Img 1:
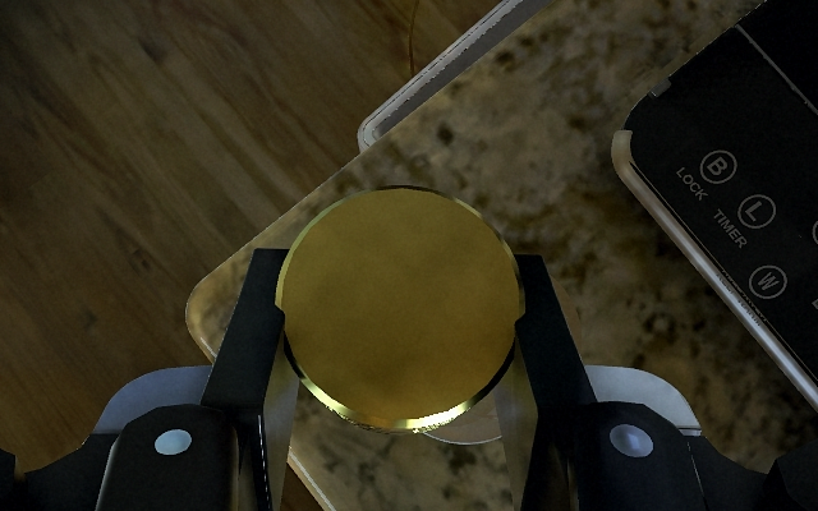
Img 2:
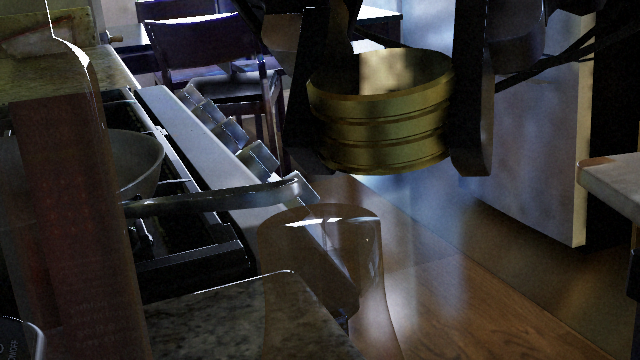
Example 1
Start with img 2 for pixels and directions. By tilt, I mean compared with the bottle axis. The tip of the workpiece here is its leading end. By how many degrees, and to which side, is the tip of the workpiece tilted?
3° to the right
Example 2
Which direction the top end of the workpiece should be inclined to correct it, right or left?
It should be inclined to the right.
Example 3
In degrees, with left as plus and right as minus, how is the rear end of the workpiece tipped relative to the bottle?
+3°
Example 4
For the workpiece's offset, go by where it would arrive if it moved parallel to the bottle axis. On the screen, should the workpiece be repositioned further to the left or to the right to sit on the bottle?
It should be repositioned further to the left.
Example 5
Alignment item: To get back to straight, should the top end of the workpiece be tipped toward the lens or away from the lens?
The top end should be tipped 6° away from the lens.
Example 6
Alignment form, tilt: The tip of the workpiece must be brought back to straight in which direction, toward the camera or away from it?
The tip must be brought back 6° toward the camera.
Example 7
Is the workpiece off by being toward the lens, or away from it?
Toward the lens, 6 mm.
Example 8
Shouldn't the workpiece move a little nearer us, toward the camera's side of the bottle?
No
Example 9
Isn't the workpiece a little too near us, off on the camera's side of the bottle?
Yes
